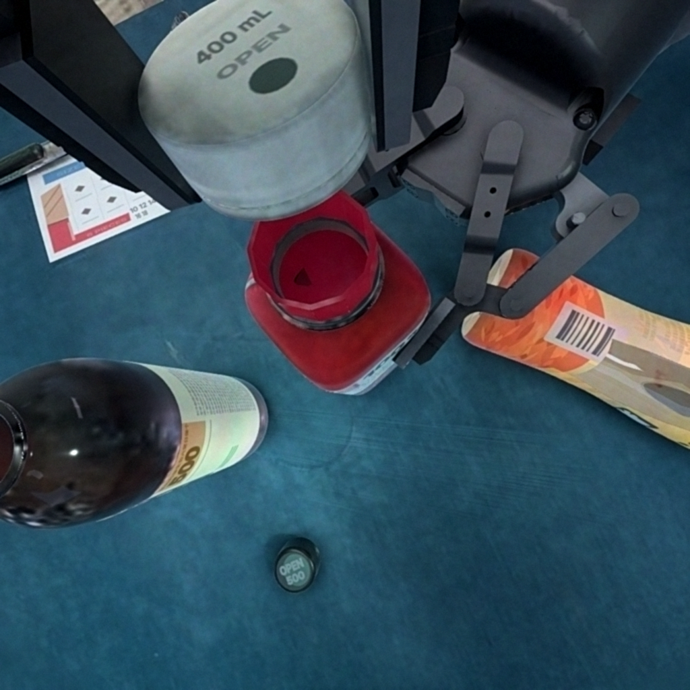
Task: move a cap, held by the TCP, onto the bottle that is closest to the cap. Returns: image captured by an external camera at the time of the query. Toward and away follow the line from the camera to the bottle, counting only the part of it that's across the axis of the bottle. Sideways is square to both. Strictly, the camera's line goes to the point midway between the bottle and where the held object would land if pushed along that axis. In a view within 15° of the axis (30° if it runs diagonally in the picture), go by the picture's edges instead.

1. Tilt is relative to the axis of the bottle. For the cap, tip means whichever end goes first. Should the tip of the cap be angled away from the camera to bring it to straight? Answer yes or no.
yes
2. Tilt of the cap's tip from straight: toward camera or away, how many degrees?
Toward, 12°
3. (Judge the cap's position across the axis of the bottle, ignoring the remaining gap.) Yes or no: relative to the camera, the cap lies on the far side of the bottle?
Yes
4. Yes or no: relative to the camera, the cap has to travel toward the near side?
Yes
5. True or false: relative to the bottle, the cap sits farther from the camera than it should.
True
